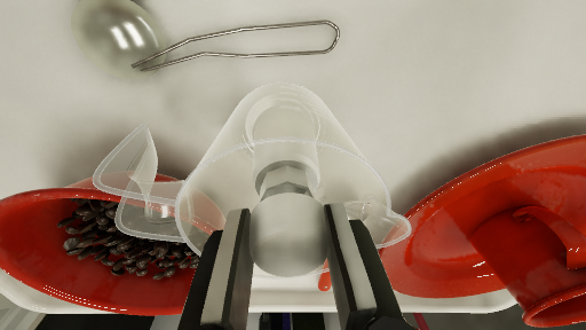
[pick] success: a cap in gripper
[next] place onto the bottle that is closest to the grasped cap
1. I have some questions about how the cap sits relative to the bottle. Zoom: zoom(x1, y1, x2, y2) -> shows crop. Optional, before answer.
zoom(210, 160, 380, 330)
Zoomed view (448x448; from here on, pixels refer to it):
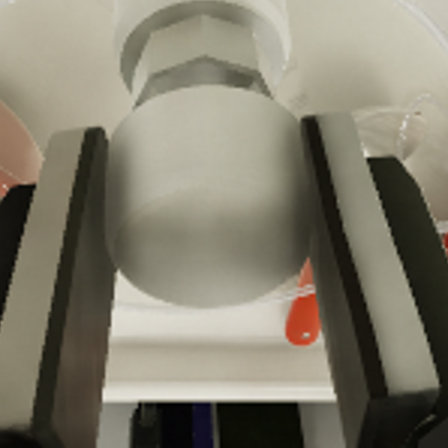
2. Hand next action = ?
Swing the cap's rear end 4° away from the viewer, pivoting on its leading end. Shift the cap 3 mm away from the viewer. Then slide it straight on.
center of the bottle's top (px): (205, 111)
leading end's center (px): (209, 165)
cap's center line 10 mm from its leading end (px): (211, 220)
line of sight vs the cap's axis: 48°
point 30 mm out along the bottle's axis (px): (213, 274)
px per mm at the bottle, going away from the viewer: 3.9
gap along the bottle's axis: 14 mm
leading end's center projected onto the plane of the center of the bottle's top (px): (205, 99)
